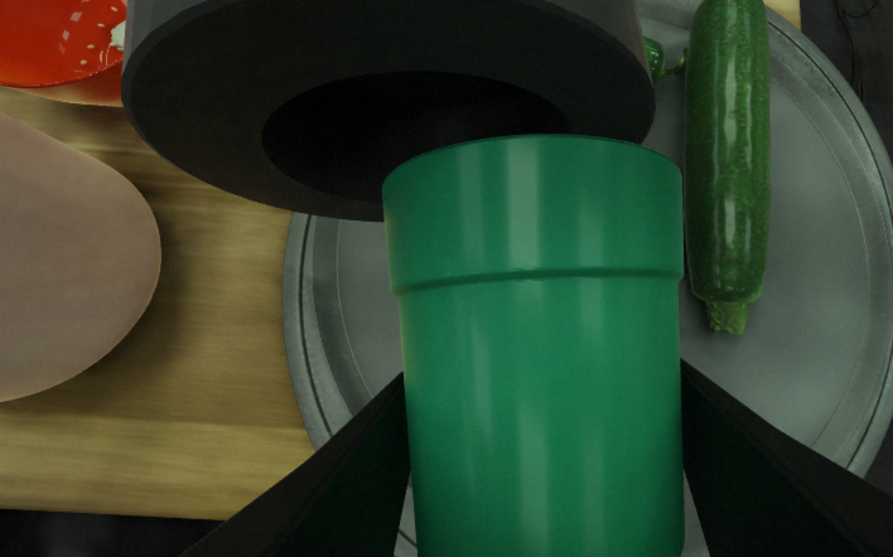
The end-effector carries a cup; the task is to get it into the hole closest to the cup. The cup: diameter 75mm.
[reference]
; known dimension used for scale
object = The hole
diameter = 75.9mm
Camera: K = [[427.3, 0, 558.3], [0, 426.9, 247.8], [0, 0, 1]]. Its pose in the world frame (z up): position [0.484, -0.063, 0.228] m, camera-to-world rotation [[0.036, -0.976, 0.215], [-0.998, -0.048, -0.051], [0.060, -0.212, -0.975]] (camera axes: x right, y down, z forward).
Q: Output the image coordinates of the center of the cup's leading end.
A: (535, 195)
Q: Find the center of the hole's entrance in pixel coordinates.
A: (434, 159)
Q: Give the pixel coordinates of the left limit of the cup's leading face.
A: (386, 198)
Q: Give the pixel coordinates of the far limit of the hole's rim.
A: (451, 204)
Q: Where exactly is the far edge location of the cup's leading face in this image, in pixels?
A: (527, 228)
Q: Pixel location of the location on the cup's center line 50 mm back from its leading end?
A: (545, 392)
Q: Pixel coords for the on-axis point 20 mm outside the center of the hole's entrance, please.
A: (440, 231)
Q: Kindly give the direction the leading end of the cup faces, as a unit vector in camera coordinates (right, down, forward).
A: [-0.06, -0.98, 0.18]
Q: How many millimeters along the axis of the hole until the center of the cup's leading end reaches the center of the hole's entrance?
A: 13 mm
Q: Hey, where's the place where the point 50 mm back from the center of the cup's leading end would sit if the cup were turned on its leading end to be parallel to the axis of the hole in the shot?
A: (561, 391)
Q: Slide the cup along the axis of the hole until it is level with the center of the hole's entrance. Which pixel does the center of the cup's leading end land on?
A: (528, 149)
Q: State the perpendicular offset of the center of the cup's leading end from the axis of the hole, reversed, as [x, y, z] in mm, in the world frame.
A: [-4.4, 24.9, -0.4]
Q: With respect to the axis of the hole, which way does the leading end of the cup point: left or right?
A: Right
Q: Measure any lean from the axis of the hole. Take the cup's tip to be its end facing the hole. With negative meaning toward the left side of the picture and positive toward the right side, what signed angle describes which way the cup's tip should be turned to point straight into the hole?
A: -4°
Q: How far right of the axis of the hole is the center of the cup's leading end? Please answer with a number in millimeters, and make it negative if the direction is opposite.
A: +25
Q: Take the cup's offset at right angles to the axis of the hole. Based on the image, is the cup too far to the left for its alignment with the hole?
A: No
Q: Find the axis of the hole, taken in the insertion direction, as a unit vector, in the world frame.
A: [0.98, 0.17, 0.00]
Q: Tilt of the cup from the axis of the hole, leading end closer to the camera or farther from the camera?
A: Closer
